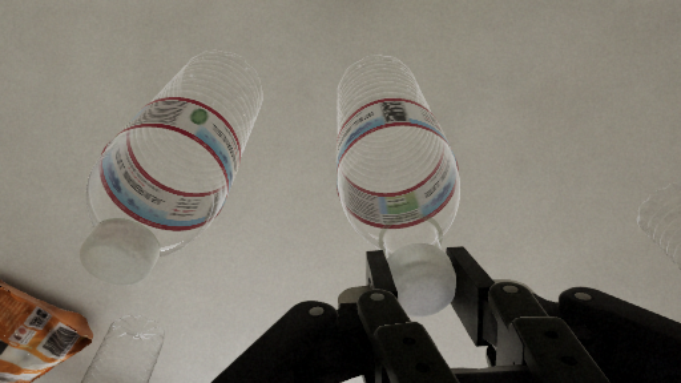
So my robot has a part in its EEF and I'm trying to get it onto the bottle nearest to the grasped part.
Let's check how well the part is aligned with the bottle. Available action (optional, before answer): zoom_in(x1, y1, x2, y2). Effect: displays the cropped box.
zoom_in(370, 200, 510, 340)
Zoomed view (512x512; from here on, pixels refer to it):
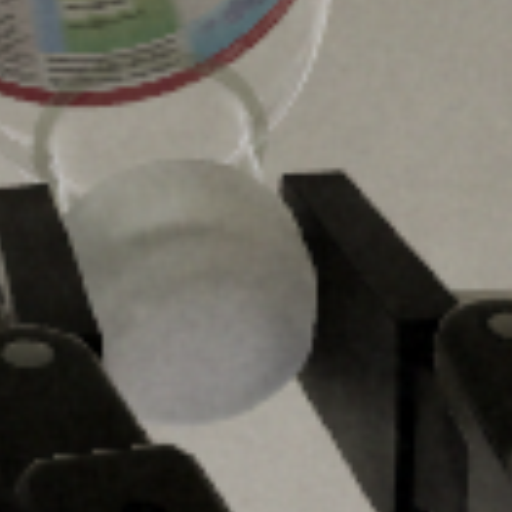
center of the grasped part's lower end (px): (169, 264)
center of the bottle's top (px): (163, 204)
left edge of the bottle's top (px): (64, 225)
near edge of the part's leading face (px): (143, 160)
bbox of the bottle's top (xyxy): [64, 129, 265, 275]
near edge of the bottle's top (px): (146, 131)
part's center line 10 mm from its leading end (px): (189, 323)
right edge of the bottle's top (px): (264, 184)
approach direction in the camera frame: [-0.02, -0.56, 0.83]
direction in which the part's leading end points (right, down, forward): [-0.04, -0.44, 0.90]
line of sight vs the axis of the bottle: 44.4°
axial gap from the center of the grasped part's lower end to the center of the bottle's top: 7.1 mm
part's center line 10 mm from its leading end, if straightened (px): (186, 333)
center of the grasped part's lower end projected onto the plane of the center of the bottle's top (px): (159, 219)
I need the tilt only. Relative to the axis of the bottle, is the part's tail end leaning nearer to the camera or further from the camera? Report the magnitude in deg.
7.7° nearer
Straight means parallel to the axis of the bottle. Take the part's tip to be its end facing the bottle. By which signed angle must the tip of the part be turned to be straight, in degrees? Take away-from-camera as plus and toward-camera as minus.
-7.7°
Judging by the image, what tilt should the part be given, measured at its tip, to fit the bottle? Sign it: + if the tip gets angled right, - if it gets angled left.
3.3°
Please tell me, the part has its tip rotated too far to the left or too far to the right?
Too far to the left.
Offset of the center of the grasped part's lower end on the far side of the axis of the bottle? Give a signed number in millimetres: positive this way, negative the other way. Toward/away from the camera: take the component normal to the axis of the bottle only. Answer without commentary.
+2.0
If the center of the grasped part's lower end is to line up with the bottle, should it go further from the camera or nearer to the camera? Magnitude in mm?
2.0 mm nearer
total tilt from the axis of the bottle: 8.3°
